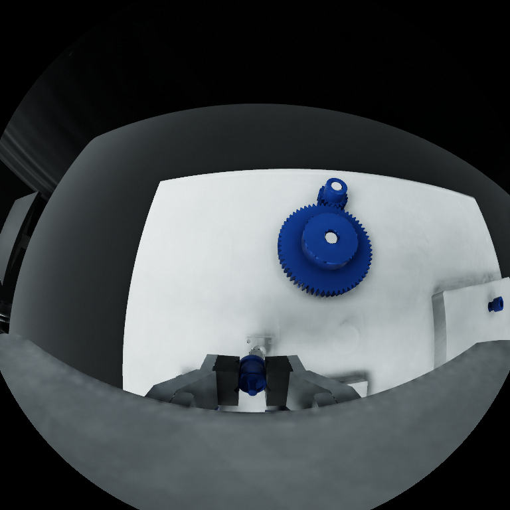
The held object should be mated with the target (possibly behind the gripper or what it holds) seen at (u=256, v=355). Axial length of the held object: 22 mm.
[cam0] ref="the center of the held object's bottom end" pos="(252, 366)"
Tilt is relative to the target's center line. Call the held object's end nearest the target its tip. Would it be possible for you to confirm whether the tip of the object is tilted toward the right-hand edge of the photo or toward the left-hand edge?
It is tilted toward the left-hand edge.
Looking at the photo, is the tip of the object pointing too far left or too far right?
It's pointing too far left.
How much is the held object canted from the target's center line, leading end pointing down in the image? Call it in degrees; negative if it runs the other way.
-20
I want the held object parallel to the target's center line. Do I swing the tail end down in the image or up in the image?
up
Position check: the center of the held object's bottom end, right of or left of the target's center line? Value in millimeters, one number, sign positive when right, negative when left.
-2
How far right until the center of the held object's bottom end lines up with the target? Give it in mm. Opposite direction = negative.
2
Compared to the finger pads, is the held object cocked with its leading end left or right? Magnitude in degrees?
0 degrees
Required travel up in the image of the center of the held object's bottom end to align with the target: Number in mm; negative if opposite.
5
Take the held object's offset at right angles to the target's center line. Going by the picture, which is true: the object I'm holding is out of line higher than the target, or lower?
lower
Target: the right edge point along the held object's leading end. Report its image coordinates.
(266, 365)
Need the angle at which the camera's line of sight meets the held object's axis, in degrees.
31 degrees
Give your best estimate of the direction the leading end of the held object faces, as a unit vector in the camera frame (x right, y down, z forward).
[-0.02, 0.03, 1.00]
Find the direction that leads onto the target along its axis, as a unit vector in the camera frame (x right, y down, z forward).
[0.10, 0.37, 0.92]
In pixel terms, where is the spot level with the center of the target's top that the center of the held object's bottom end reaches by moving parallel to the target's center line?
(253, 364)
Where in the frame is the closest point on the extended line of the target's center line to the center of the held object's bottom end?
(255, 356)
